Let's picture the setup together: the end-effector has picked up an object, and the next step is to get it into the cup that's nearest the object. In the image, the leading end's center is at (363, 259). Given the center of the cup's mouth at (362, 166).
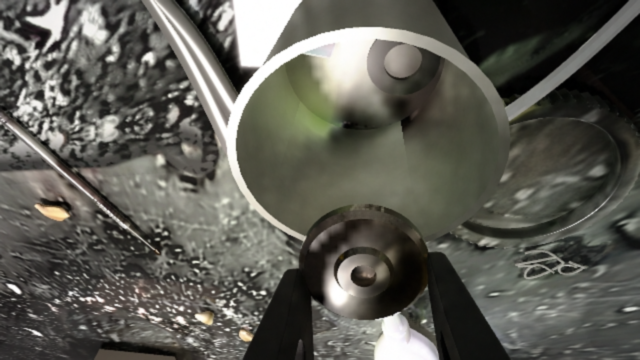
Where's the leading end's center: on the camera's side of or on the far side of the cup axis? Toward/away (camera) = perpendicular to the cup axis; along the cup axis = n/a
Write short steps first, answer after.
Leading end at (363, 259), cup at (362, 166)
Gap along the axis ≈ 7.0 mm
Pushed straight in, it lands at (363, 237)
Its miss has a component of 69.8 px away from the camera
Scale that way ≈ 2.98 px/mm
Offset = 69.8 / 2.98 = 23.4 mm
Answer: far side
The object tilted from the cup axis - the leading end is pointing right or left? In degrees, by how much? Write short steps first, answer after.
Leading end at (363, 259)
10 mm back along its center line: (363, 284)
If it were straight, that would be at (363, 295)
The difference has a component of 0.3 px right
At about 4.51 px/mm, that's 0.3 / 4.51 = 0.1 mm
Its rear end leans asin(0.1 / 10) = 1° that way, so its leading end points left
Answer: left, 1 degree
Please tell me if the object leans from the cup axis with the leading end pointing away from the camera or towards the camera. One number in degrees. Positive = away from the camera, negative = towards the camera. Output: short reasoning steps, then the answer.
If it were straight, the object would be seen about 53° from end-on
It's seen about 34° from end-on
Its rear end leans 53 - 34 = 19° towards the camera, so its leading end points away from the camera
Answer: 19
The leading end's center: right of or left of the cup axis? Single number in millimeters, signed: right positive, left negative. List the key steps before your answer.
Leading end at (363, 259), cup at (362, 166)
Gap along the axis ≈ 7.0 mm
Pushed straight in, it lands at (363, 237)
Its miss has a component of 1.3 px right
Scale that way ≈ 4.2 px/mm
Offset = 1.3 / 4.2 = 0.3 mm
Answer: 0.3
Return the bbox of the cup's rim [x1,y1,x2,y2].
[237, 38, 499, 248]
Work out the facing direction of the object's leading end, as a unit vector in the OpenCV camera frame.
[0.10, -0.37, 0.92]
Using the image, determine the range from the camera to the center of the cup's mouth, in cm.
8.3 cm
